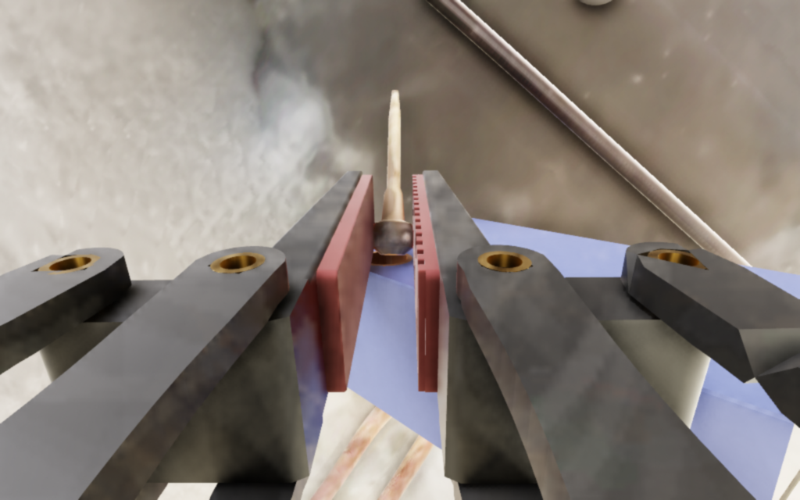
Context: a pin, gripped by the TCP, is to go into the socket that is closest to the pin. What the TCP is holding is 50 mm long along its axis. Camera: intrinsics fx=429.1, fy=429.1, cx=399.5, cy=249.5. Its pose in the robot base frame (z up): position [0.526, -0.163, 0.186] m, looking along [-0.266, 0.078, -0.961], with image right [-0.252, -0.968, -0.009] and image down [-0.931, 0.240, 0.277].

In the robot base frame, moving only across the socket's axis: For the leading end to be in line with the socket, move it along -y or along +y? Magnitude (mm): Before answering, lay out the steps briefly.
Move right ≈ -2.3 mm, along [-0.25, -0.97, -0.04]
Move to the far side ≈ 4.5 mm, along [0.01, 0.04, -1.00]
y: -2.3 × -0.97 + 4.5 × 0.04 = 2.4 mm
Answer: 2.4 mm +y
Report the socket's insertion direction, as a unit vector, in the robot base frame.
[-0.97, 0.25, 0.00]
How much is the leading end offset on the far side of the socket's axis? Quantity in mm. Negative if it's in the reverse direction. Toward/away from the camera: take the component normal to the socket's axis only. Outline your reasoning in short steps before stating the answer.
Leading end at (392, 254), socket at (385, 257)
Gap along the axis ≈ 2.3 mm
Pushed straight in, it lands at (392, 262)
Its miss has a component of 4.5 px to the near side
Scale that way ≈ 1.0 px/mm
Offset = 4.5 / 1.0 = 4.5 mm
Answer: -4.5
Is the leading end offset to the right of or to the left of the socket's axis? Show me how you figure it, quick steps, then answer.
Leading end at (392, 254), socket at (385, 257)
Gap along the axis ≈ 2.3 mm
Pushed straight in, it lands at (392, 262)
Its miss has a component of 7.6 px right
Scale that way ≈ 3.33 px/mm
Offset = 7.6 / 3.33 = 2.3 mm
Answer: right
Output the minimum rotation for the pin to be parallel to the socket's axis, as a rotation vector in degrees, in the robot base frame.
[-5, -19, 1]
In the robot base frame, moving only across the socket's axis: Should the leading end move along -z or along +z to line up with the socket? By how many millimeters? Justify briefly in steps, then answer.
Move right ≈ -2.3 mm, along [-0.25, -0.97, -0.04]
Move to the far side ≈ 4.5 mm, along [0.01, 0.04, -1.00]
z: -2.3 × -0.04 + 4.5 × -1.0 = -4.4 mm
Answer: 4.4 mm -z
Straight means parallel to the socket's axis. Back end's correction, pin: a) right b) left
b
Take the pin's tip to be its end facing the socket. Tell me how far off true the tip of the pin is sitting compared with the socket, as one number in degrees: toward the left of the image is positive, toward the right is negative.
2°
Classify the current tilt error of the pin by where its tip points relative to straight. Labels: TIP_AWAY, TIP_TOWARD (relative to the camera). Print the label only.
TIP_TOWARD
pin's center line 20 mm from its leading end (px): (393, 187)
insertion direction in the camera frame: [0.00, 0.96, 0.28]
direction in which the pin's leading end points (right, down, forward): [-0.02, 1.00, -0.06]
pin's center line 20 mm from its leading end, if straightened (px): (392, 186)
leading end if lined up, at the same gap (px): (384, 250)
